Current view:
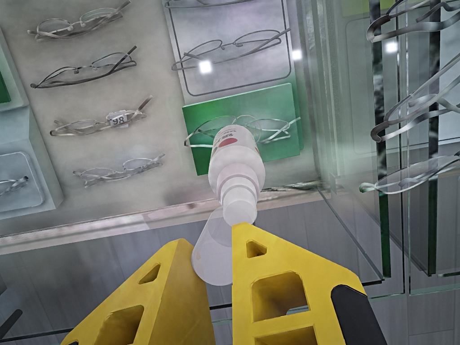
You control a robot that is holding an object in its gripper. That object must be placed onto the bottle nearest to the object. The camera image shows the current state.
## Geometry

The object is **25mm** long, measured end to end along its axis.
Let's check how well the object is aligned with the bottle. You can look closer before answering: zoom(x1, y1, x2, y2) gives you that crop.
zoom(170, 170, 300, 300)
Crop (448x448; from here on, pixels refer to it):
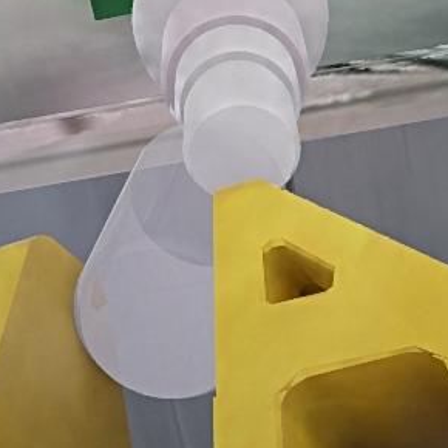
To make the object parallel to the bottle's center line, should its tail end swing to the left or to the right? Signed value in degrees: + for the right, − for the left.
8
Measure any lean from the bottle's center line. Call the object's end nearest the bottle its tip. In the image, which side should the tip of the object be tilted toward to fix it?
Left
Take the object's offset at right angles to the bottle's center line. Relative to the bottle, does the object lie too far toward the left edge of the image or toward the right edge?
It lies too far toward the left edge.
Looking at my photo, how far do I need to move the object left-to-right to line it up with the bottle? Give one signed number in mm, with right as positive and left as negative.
+3.6 mm
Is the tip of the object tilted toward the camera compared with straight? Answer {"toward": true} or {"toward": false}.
{"toward": false}
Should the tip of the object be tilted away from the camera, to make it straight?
No
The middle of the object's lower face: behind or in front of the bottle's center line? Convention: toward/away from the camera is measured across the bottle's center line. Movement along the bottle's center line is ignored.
Behind
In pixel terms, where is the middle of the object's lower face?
(207, 195)
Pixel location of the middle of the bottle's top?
(241, 154)
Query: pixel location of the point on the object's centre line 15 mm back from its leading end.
(183, 265)
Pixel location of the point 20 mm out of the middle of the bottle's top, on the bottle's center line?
(246, 250)
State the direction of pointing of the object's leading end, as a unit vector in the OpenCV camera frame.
[0.15, -0.27, 0.95]
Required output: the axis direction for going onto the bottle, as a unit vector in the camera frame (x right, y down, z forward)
[0.01, -0.31, 0.95]
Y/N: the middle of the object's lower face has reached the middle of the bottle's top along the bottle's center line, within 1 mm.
No
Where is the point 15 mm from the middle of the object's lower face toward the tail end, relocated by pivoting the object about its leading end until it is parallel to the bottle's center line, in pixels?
(206, 272)
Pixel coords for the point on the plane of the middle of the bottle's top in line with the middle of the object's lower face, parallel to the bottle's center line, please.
(208, 173)
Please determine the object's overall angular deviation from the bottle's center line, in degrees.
8
